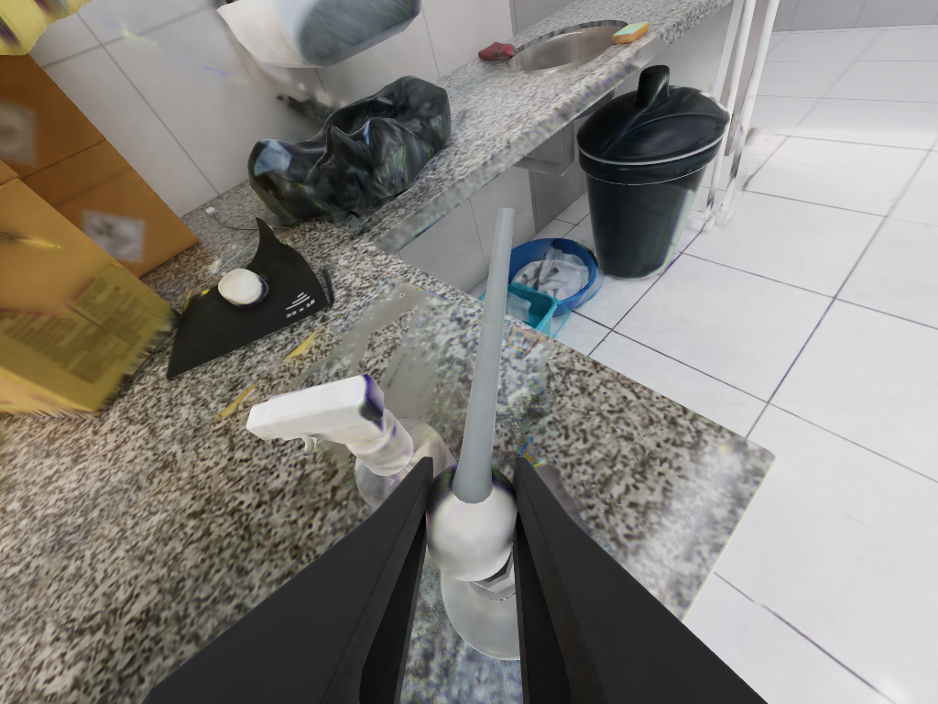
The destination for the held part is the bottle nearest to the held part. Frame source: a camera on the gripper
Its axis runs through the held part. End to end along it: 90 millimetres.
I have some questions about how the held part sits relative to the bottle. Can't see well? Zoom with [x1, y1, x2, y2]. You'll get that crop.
[240, 350, 580, 690]
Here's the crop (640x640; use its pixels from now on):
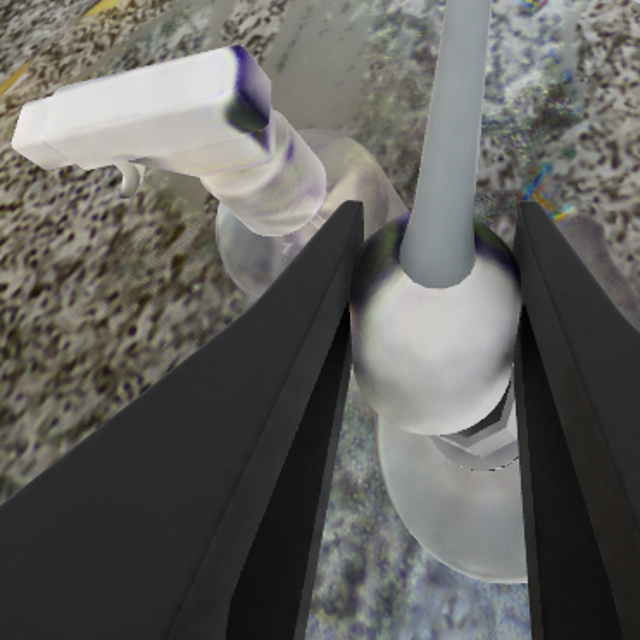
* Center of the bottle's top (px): (465, 383)
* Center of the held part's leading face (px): (432, 351)
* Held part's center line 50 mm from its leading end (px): (445, 108)
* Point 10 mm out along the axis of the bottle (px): (454, 371)
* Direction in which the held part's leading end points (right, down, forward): [-0.03, 0.85, 0.53]
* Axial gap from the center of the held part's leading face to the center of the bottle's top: 26 mm
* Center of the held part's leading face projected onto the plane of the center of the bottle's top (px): (464, 385)
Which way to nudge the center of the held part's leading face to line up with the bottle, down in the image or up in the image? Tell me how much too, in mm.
0 mm
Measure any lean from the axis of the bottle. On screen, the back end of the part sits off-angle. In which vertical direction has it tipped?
Up
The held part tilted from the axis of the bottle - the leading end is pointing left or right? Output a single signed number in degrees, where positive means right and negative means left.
-14.3
